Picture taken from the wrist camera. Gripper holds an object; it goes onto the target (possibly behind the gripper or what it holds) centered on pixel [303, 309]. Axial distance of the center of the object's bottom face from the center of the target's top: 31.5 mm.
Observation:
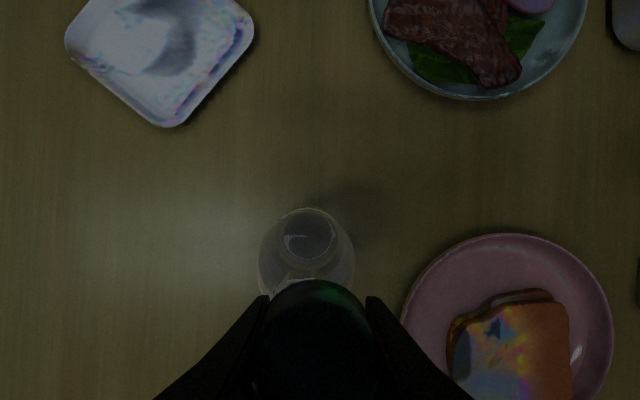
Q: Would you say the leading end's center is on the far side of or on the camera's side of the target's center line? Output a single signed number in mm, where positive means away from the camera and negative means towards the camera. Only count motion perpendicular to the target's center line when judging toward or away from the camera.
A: -3.7

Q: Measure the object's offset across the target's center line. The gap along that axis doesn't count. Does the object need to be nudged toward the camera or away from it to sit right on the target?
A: Away from it

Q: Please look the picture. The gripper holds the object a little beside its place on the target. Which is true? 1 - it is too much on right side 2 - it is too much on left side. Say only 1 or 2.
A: 1
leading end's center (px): (315, 335)
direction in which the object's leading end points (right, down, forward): [-0.02, -0.01, 1.00]
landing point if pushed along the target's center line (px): (313, 299)
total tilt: 1°
